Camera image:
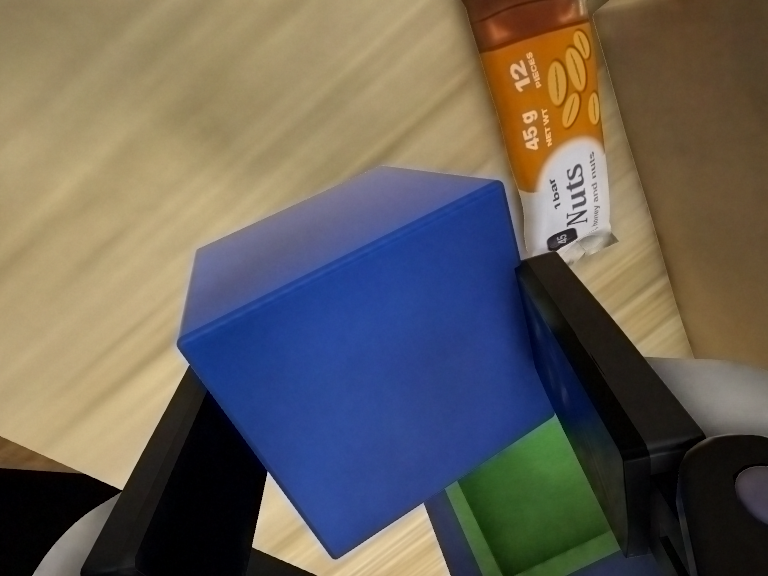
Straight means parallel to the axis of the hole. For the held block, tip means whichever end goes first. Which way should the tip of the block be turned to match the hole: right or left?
Left
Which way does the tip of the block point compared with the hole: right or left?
Right
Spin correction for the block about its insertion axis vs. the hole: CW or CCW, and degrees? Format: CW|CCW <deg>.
CW 9
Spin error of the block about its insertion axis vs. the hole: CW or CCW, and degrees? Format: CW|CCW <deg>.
CCW 9
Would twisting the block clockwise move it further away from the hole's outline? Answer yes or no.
No
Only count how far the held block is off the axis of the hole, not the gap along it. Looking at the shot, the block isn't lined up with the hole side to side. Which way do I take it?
Right
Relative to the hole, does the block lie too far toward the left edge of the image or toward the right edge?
It lies too far toward the left edge.
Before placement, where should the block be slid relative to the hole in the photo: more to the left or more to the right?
It should be slid more to the right.
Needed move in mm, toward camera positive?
-9.7 mm
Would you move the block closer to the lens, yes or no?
No
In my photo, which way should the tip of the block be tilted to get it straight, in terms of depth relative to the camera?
Away from the camera
